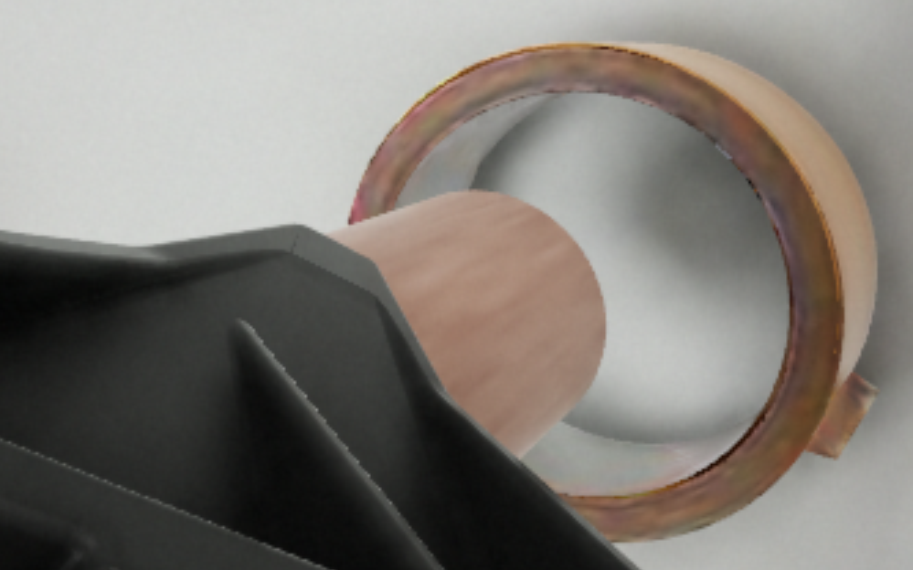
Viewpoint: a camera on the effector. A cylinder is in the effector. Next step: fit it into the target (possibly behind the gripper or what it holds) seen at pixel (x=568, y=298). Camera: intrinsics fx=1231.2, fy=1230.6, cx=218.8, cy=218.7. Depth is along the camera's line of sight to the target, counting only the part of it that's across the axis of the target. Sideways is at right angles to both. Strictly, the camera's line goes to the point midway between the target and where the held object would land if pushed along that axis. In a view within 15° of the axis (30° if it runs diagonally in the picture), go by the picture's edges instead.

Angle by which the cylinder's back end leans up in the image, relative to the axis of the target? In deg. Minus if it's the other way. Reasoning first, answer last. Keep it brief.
Leading end at [479, 314]
20 mm back along its center line: [434, 341]
If it were straight, that would be at [432, 338]
The difference has a component of 3.0 px down in the image
At about 6.45 px/mm, that's 3.0 / 6.45 = 0.5 mm
Its back end leans asin(0.5 / 20) = 1° that way, so its leading end points up in the image
Answer: -1
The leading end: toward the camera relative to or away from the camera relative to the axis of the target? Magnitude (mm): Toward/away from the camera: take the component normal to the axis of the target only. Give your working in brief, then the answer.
Leading end at [479, 314], target at [568, 298]
Gap along the axis ≈ 28.3 mm
Pushed straight in, it lands at [535, 286]
Its miss has a component of 22.6 px away from the camera
Scale that way ≈ 5.06 px/mm
Offset = 22.6 / 5.06 = 4.5 mm
Answer: away, 4.5 mm
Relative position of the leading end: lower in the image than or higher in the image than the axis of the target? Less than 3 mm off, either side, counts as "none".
higher
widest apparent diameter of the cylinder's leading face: 256 px
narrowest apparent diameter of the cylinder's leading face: 231 px
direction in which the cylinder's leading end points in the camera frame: [0.53, -0.14, 0.84]
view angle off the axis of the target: 21°
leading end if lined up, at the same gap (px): [516, 328]
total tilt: 1°
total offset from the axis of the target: 6.7 mm
